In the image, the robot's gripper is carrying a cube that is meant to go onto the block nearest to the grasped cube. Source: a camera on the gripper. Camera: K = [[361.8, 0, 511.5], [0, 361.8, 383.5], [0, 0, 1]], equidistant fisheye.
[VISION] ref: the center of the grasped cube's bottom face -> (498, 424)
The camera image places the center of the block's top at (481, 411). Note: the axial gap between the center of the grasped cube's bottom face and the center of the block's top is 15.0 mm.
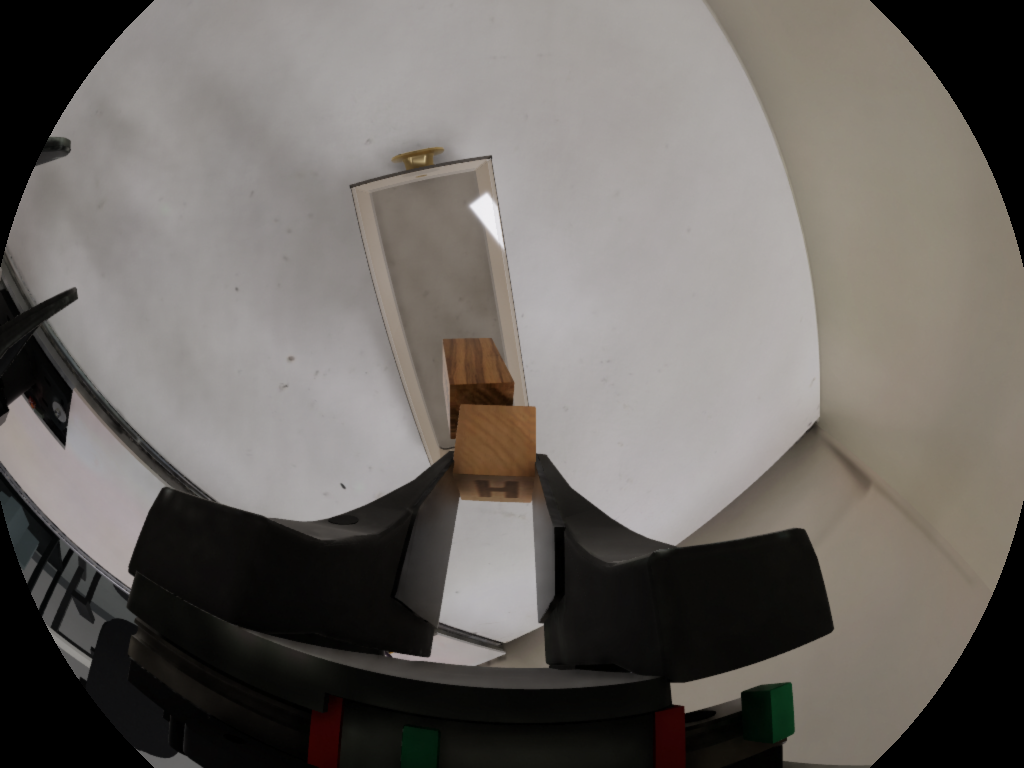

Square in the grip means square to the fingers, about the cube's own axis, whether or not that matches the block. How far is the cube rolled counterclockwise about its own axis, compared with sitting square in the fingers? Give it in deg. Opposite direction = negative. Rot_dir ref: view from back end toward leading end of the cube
1
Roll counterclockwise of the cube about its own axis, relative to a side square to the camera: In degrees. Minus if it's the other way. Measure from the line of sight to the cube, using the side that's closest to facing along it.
3
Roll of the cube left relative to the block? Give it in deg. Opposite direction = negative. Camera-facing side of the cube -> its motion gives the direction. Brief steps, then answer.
Across its leading end, its midline runs from (464, 422) to (533, 425)
Matched to the block, that would run from (463, 420) to (533, 427)
So it's rolled about 7° left
So: 7
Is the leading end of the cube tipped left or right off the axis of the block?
right
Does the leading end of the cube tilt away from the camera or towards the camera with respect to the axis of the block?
towards
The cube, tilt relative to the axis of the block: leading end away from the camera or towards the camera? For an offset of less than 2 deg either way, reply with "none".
towards
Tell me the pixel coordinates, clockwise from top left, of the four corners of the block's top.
(449, 384), (515, 382), (510, 436), (450, 439)
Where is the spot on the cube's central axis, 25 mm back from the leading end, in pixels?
(495, 479)
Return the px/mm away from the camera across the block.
1.8
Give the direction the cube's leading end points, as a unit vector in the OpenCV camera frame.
[0.03, -0.80, 0.60]
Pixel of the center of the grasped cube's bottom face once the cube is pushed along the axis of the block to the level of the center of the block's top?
(492, 406)
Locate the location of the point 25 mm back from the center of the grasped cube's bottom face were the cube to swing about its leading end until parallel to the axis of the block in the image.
(512, 461)
